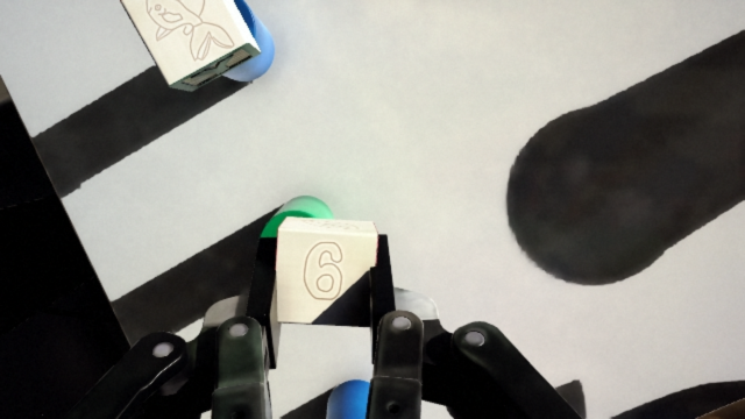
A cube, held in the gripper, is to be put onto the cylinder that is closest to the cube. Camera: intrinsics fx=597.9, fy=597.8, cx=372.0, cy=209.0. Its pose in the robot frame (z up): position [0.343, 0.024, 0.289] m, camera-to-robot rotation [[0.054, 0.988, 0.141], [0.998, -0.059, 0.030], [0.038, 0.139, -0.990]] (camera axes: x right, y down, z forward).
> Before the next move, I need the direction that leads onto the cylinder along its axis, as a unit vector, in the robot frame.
[0.00, 0.00, -1.00]
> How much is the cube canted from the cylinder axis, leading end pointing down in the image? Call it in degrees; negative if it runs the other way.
1.7
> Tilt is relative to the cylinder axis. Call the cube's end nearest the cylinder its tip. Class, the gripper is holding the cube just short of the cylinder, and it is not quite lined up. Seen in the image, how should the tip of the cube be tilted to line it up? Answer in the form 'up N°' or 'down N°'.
up 1.7°
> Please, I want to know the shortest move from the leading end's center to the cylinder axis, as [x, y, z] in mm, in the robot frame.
[-0.7, -13.6, 0.0]
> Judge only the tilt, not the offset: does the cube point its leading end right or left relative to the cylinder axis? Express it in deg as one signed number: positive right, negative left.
-0.7
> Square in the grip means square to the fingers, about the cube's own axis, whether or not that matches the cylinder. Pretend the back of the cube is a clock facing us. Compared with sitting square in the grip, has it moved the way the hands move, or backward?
It has moved the way the hands move, 5.0°.
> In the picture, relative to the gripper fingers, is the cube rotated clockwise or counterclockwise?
It's rotated clockwise.
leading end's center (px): (327, 260)
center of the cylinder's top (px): (294, 247)
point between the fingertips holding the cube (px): (324, 259)
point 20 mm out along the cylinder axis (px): (289, 259)
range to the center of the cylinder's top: 23.5 cm
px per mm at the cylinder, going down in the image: 2.5
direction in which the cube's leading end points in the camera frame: [-0.05, -0.11, 0.99]
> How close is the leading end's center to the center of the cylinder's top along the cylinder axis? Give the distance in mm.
Unclear when looking along the axis: about 3 to 27 mm. A side view would settle it.
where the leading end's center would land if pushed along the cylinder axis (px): (329, 247)
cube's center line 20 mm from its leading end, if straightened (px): (325, 274)
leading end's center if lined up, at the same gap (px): (288, 260)
